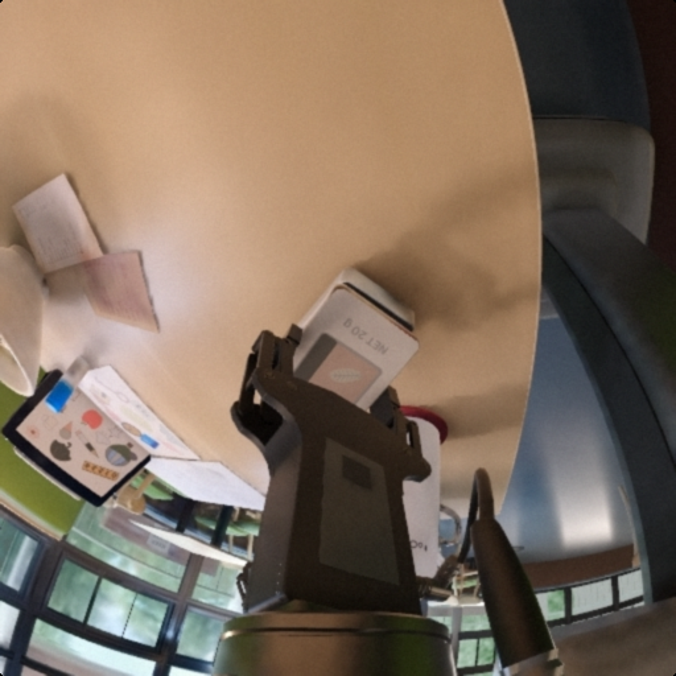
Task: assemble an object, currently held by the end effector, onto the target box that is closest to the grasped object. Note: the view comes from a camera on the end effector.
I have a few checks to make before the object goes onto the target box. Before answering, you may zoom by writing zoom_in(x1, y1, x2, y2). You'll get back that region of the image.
zoom_in(170, 200, 430, 460)
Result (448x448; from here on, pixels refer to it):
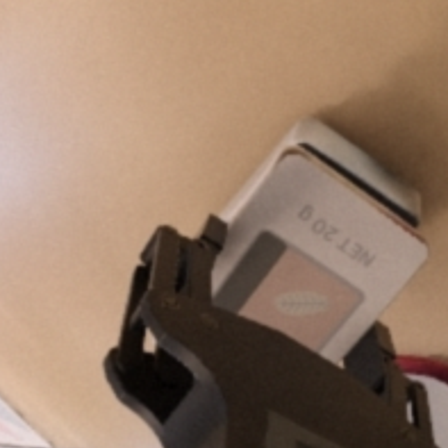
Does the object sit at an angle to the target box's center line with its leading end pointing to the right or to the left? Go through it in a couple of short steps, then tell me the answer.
Leading end at (286, 288)
10 mm back along its center line: (287, 300)
If it were straight, that would be at (282, 309)
The difference has a component of 3.1 px to the right
At about 2.9 px/mm, that's 3.1 / 2.9 = 1.1 mm
Its rear end leans asin(1.1 / 10) = 6° that way, so its leading end points to the left
Answer: Left
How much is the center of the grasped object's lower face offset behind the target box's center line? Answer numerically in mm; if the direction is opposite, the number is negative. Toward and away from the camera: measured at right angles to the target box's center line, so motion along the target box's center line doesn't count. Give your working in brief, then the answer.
Leading end at (286, 288), target box at (296, 247)
Gap along the axis ≈ 28.0 mm
Pushed straight on, it lands at (298, 236)
Its miss has a component of 11.4 px toward the viewer
Scale that way ≈ 1.83 px/mm
Offset = 11.4 / 1.83 = 6.2 mm
Answer: -6.2
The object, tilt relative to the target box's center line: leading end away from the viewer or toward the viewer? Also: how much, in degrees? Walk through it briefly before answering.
If it were straight, the object would be seen about 48° from end-on
It's seen about 25° from end-on
Its rear end leans 48 - 25 = 23° toward the viewer, so its leading end points away from the viewer
Answer: Away, 23°
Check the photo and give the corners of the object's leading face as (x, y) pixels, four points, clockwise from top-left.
(288, 137), (430, 240), (285, 409), (151, 331)
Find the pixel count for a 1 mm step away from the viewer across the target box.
1.8
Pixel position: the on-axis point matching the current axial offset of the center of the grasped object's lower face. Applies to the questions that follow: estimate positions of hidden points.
(284, 299)
